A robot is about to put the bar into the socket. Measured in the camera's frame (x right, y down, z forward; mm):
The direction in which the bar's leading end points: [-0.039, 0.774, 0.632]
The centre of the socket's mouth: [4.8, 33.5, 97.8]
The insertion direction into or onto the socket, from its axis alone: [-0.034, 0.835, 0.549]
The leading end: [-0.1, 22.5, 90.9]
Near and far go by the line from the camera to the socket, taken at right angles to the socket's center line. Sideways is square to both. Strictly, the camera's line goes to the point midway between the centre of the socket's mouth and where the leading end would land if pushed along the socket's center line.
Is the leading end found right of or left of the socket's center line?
left

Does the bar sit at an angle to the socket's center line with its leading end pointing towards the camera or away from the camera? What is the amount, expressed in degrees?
away, 6 degrees

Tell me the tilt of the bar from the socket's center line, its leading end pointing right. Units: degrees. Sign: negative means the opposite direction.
-1
